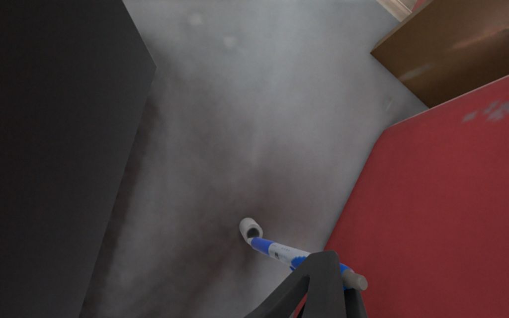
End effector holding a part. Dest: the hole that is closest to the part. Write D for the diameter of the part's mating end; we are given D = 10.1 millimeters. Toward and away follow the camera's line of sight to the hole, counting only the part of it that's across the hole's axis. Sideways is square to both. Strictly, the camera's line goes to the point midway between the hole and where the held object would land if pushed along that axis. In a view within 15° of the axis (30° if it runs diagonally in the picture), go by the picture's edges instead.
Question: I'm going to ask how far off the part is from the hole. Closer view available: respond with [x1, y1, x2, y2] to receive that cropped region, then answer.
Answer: [190, 200, 290, 300]
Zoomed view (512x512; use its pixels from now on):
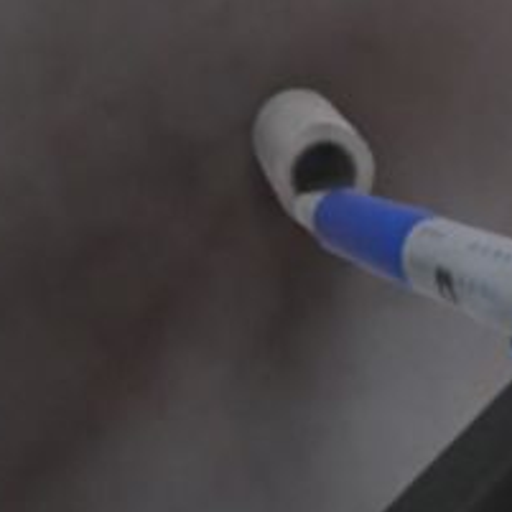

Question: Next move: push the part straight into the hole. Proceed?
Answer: Not yet. Swing the part's back end 11 degrees to the left and 3 degrees away from the viewer, pivoting on its leading end. Shift the part 6.4 mm to the right and 5.2 mm away from the viewer. Then push it straight in.
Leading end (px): (304, 206)
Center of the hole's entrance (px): (324, 174)
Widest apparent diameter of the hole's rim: 64 px
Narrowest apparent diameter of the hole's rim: 59 px
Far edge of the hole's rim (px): (340, 200)
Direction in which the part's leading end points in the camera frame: [-0.31, 0.24, 0.92]
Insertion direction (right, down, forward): [-0.18, 0.10, 0.98]
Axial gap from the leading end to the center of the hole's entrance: 25.6 mm
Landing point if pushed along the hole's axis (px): (285, 171)
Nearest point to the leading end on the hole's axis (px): (347, 209)
